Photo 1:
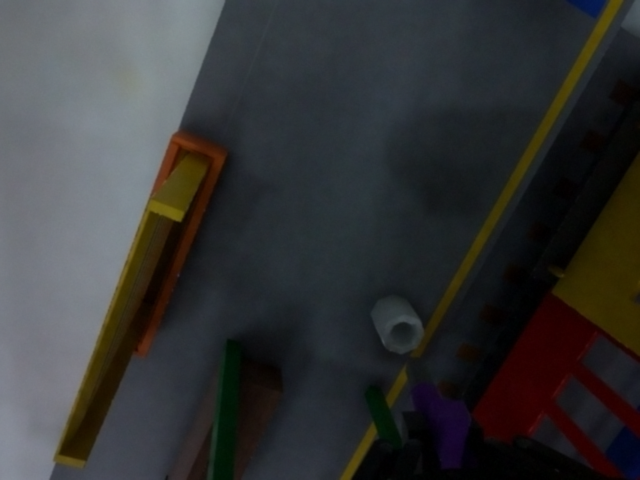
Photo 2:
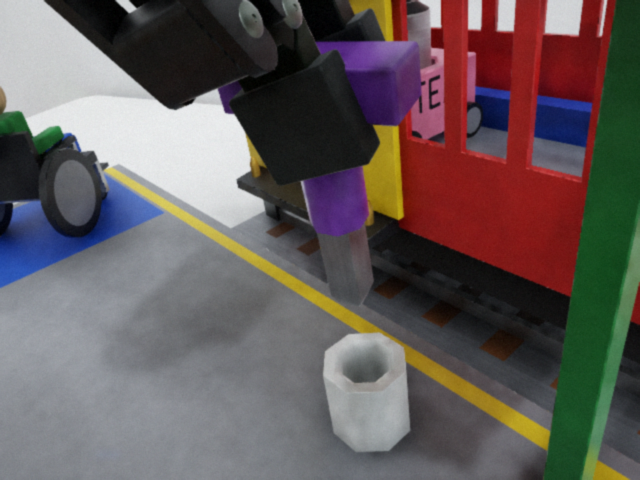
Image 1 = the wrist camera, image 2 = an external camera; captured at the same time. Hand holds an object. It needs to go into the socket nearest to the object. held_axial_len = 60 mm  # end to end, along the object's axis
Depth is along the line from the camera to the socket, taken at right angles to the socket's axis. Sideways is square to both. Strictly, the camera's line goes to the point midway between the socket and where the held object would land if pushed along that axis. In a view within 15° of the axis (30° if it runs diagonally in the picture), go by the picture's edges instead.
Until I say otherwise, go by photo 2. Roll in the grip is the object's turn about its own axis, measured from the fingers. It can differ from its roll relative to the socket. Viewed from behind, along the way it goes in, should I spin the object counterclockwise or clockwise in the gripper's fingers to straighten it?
counterclockwise
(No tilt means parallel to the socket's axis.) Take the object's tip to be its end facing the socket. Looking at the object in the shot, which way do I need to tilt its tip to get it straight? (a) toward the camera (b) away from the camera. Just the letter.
a
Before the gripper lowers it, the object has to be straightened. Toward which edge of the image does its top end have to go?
Right
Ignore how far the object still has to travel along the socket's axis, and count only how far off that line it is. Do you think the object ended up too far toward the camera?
Yes
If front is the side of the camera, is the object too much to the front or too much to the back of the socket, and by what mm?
Too much to the front, 2.2 mm.
